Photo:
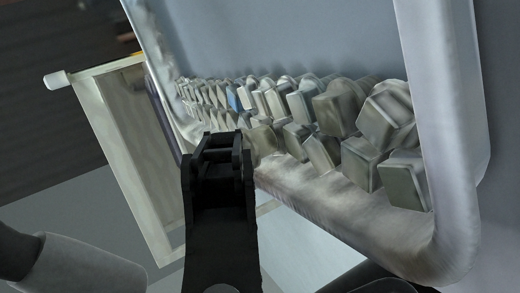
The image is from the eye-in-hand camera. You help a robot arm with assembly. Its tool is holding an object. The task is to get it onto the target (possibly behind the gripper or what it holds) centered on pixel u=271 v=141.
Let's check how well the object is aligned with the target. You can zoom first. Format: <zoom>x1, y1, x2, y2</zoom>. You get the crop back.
<zoom>220, 70, 320, 170</zoom>
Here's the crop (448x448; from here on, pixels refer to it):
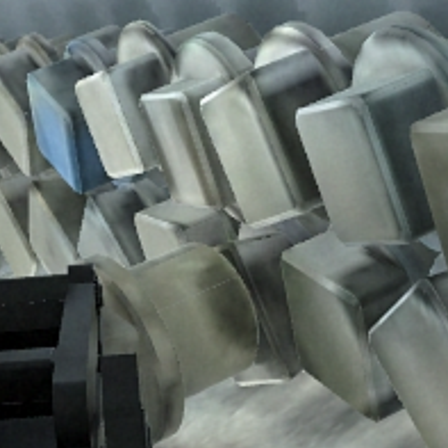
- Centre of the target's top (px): (231, 318)
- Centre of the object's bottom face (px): (220, 304)
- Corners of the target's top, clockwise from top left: (180, 258), (229, 241), (287, 384), (233, 388)
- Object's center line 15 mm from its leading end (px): (132, 344)
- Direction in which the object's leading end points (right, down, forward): [0.82, -0.37, 0.44]
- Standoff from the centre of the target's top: 1.9 mm
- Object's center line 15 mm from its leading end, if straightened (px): (127, 346)
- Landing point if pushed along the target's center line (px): (232, 299)

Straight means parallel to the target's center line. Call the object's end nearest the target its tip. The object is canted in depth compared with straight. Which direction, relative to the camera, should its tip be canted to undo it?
Toward the camera

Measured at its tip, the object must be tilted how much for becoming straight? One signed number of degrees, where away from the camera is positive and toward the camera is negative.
-7.8°

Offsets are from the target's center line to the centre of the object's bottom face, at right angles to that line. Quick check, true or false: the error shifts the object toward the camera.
True
